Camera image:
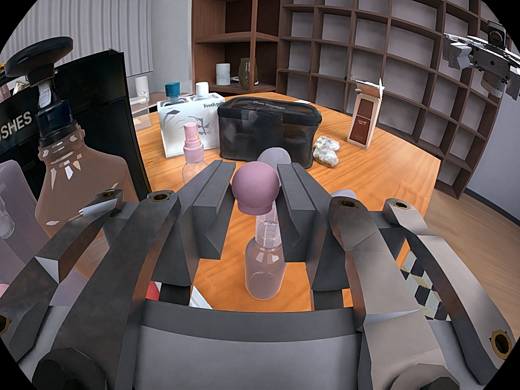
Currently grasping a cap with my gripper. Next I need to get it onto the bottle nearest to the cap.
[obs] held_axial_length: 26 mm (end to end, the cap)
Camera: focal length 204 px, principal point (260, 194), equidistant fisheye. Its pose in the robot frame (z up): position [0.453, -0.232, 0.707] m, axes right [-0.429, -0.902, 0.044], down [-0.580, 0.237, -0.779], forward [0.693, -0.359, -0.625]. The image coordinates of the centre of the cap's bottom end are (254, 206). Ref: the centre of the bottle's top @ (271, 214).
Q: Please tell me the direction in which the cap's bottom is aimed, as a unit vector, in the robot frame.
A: [-0.21, 0.10, -0.97]
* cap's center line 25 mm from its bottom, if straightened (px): (256, 168)

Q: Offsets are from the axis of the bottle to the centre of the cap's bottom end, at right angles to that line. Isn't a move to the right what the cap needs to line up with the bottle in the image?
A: Yes
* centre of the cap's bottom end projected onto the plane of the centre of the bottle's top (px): (254, 213)

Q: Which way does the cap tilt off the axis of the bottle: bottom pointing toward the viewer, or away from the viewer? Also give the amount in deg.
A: toward, 13.1 degrees
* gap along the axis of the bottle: 5.3 mm

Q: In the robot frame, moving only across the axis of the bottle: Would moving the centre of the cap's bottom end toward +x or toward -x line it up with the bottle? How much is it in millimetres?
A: -x, 4.1 mm
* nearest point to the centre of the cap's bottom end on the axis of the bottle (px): (272, 207)
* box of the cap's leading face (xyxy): [237, 199, 272, 216]
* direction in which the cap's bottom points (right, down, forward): [-0.04, 0.90, 0.43]

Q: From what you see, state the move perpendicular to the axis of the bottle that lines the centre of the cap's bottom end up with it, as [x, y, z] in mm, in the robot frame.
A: [-4.1, -8.8, 0.0]
